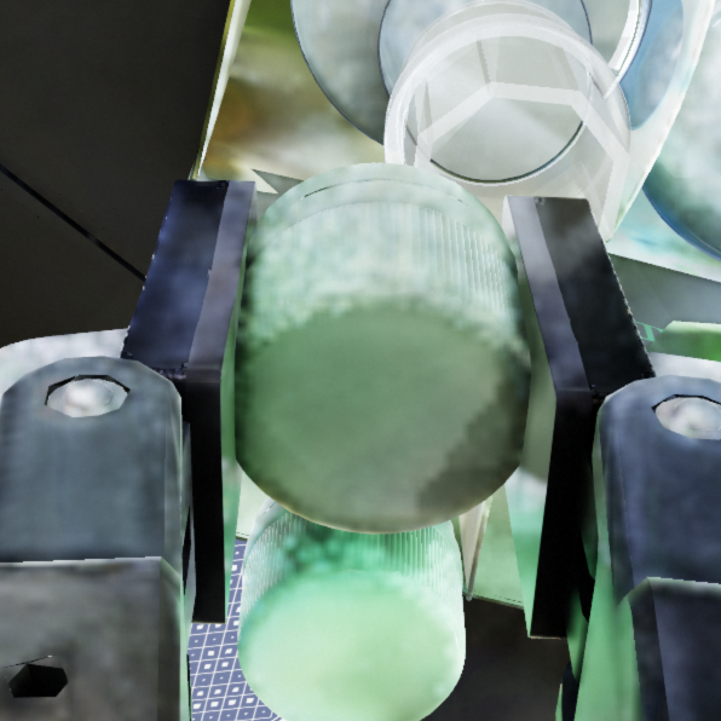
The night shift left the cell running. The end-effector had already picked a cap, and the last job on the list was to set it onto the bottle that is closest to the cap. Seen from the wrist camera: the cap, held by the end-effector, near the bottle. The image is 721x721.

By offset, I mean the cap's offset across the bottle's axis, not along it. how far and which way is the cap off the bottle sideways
13.7 mm left
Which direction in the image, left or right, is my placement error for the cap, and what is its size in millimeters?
Left, 13.7 mm
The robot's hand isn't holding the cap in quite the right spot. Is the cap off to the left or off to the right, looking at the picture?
It's off to the left.
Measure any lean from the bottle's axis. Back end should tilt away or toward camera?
toward
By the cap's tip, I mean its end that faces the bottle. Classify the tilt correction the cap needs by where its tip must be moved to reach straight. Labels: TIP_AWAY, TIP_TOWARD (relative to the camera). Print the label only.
TIP_AWAY
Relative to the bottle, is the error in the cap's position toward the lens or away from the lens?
Away from the lens
